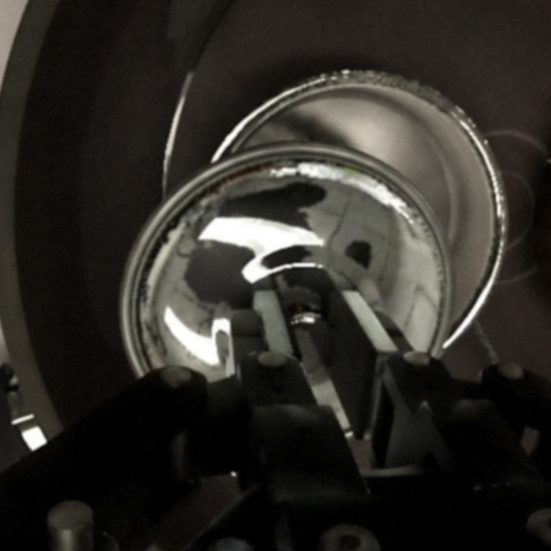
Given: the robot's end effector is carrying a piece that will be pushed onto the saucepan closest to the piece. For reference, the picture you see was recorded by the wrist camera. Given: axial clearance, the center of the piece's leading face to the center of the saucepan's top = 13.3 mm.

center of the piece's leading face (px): (292, 310)
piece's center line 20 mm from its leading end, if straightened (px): (306, 341)
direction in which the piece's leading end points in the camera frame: [0.00, -0.35, 0.94]

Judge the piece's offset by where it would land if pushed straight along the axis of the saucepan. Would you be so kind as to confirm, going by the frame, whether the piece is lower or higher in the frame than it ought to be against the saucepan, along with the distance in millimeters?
Lower, 15.9 mm

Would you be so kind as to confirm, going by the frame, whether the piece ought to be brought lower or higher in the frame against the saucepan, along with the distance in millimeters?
Higher, 15.9 mm

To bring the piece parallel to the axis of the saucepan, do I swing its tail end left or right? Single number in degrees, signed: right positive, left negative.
0
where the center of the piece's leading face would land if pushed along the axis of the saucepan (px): (285, 293)
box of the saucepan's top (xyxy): [189, 71, 508, 391]

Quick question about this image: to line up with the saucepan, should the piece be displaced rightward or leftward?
It should be displaced rightward.
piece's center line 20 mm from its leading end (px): (305, 344)
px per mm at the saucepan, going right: 3.3
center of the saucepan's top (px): (358, 241)
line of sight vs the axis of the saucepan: 23°
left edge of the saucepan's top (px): (187, 241)

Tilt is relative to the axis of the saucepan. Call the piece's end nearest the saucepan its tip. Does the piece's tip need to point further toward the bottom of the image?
Yes
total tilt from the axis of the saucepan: 2°
